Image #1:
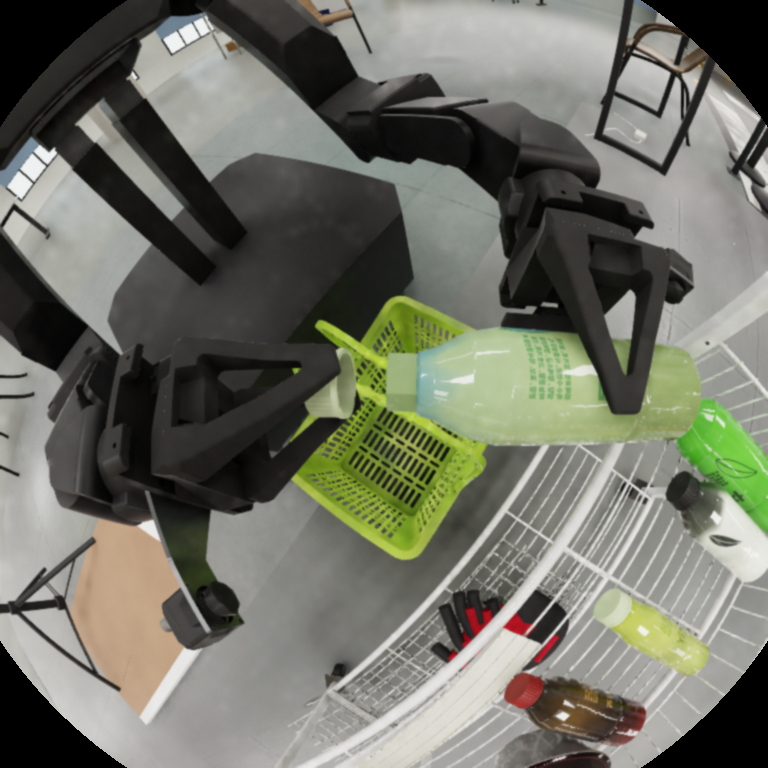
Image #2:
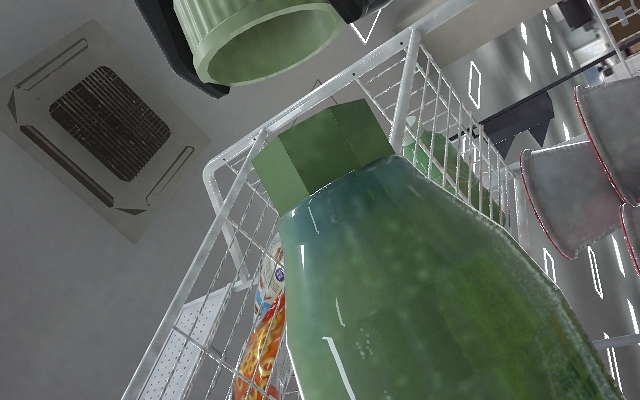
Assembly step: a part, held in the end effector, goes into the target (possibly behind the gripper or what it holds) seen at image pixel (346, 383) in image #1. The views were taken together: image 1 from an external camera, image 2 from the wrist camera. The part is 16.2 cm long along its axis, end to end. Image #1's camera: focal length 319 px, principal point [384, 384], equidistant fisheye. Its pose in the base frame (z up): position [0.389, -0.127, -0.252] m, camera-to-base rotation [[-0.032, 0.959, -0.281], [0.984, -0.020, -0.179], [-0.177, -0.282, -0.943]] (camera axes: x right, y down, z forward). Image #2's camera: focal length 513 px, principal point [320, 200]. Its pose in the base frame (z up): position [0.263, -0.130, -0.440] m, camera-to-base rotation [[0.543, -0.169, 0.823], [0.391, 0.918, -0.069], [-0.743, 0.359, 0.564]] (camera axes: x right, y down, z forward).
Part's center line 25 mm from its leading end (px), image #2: [370, 243]
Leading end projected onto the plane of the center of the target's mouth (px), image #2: [272, 48]
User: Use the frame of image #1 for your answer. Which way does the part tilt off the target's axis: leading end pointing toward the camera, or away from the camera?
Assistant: Toward
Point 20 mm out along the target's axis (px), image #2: [311, 137]
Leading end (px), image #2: [309, 134]
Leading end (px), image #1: [388, 382]
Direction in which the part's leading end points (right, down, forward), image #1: [-1.00, -0.03, 0.09]
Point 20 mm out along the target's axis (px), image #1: [389, 382]
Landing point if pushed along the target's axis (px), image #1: [346, 383]
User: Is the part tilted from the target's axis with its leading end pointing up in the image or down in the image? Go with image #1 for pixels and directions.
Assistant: Up
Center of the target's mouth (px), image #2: [272, 48]
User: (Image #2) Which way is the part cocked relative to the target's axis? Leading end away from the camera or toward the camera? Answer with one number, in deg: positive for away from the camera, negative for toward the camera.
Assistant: 2
